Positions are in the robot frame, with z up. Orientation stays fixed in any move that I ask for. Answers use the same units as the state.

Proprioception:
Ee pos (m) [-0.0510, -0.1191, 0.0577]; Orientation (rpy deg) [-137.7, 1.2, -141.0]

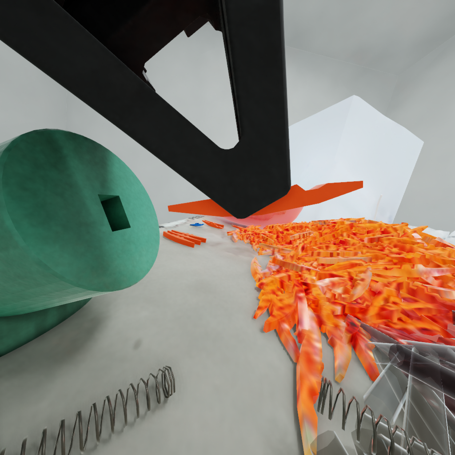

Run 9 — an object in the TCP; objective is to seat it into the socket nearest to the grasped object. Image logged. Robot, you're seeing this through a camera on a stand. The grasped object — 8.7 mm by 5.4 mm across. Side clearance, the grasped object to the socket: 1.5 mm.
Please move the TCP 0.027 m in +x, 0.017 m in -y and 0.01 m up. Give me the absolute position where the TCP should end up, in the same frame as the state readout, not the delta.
[-0.0240, -0.1361, 0.0677]
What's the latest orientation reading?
[-137.7, 1.2, -141.0]
